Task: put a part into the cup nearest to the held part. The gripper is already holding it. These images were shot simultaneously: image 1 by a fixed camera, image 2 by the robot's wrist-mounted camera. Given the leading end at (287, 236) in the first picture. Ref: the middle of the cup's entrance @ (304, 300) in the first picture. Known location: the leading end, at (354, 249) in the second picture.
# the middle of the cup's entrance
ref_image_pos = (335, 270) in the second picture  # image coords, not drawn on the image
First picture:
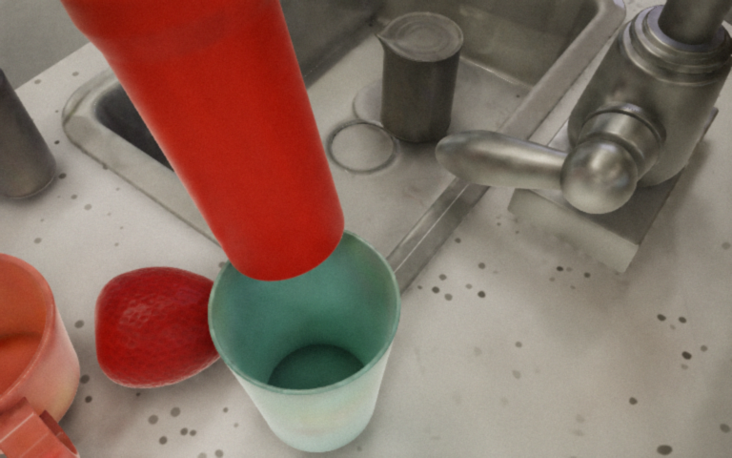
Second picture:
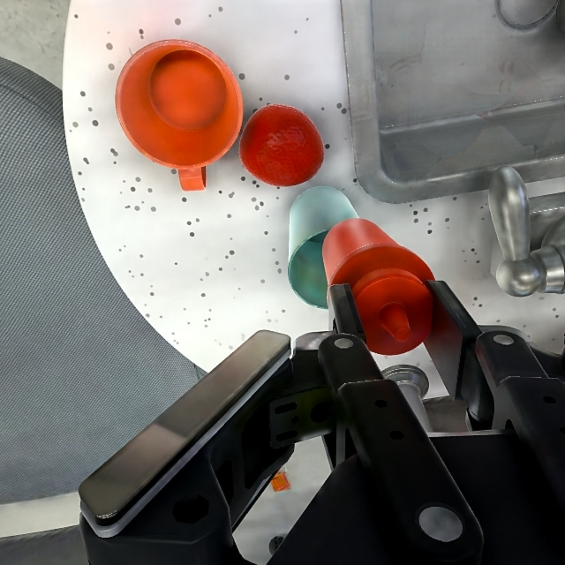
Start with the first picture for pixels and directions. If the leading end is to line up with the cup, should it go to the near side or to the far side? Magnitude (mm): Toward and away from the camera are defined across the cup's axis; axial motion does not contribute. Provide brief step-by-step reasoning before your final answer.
The first picture: leading end at (287, 236), cup at (304, 300)
The second picture: leading end at (354, 249), cup at (335, 270)
Let g be the gap along the axis, d the offset away from the first picture's camera, and s the offset to the right in the first picture
s ≈ -1.8 mm
In the first picture it looks 17.0 mm out along the axis: 0.48 g + 0.88 d + 0.01 s = 17.0
In the second picture it looks -7.4 mm out along the axis: 0.53 g - 0.56 d + 0.64 s = -7.4
Solving: g = 5.5 mm, d = 16.3 mm
=> 16.3 mm to the near side
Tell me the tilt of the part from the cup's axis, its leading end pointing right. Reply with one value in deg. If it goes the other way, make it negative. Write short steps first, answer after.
Leading end at (287, 236)
50 mm back along its center line: (212, 69)
If it were straight, that would be at (262, 88)
The difference has a component of 47.6 px left
At about 5.18 px/mm, that's 47.6 / 5.18 = 9.2 mm
Its rear end leans asin(9.2 / 50) = 11° that way, so its leading end points right
=> 11
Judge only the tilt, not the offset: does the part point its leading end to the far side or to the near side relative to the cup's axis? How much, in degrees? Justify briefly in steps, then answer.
If it were straight, the part would be seen about 35° from end-on
It's seen about 47° from end-on
Its rear end leans 47 - 35 = 12° to the far side, so its leading end points to the near side
=> 12 degrees to the near side
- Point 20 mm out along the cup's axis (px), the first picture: (298, 257)
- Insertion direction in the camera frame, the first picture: [-0.01, 0.58, 0.82]
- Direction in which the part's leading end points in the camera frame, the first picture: [0.21, 0.68, 0.70]
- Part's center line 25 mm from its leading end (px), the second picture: (362, 263)
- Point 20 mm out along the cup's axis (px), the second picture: (341, 292)
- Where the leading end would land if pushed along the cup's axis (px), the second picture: (352, 244)
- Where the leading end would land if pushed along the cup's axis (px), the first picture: (289, 248)
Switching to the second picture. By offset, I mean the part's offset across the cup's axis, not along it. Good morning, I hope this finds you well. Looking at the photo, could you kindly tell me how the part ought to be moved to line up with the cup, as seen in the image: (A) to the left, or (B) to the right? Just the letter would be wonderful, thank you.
A
